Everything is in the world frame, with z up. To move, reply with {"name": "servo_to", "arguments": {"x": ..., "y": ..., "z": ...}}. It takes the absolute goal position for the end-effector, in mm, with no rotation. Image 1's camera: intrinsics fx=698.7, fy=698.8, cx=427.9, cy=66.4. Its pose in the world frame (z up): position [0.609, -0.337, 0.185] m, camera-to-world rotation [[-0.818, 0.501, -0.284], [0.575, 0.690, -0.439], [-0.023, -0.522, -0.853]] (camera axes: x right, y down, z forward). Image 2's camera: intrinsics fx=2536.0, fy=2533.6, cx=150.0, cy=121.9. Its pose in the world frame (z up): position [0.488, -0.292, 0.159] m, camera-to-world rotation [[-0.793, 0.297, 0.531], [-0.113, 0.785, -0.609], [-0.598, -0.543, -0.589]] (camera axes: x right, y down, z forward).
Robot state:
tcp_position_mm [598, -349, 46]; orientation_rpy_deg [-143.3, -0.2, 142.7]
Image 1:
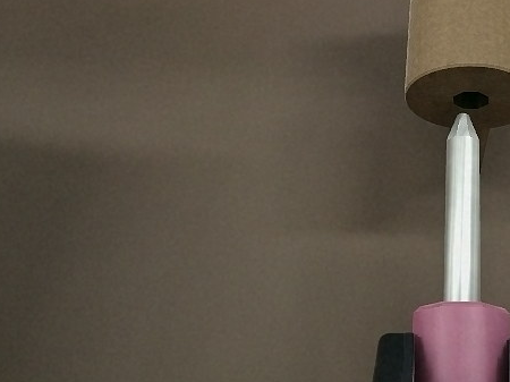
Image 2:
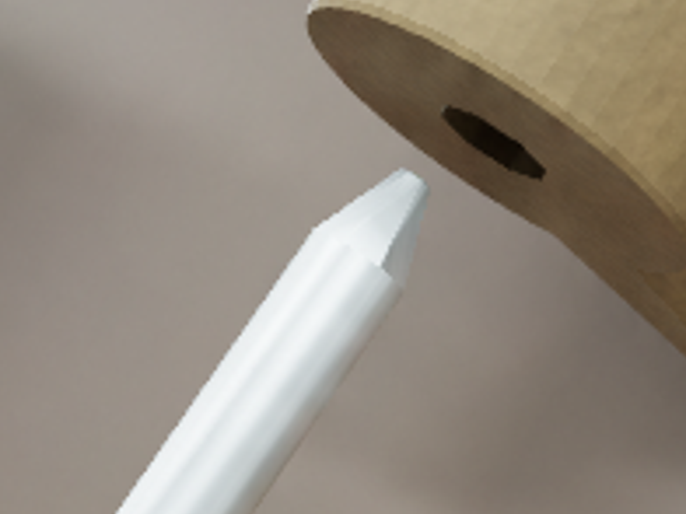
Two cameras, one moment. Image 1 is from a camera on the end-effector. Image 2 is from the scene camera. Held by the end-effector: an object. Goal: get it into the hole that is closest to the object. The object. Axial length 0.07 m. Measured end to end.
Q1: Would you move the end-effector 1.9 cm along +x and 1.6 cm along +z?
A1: {"name": "servo_to", "arguments": {"x": 617, "y": -349, "z": 62}}
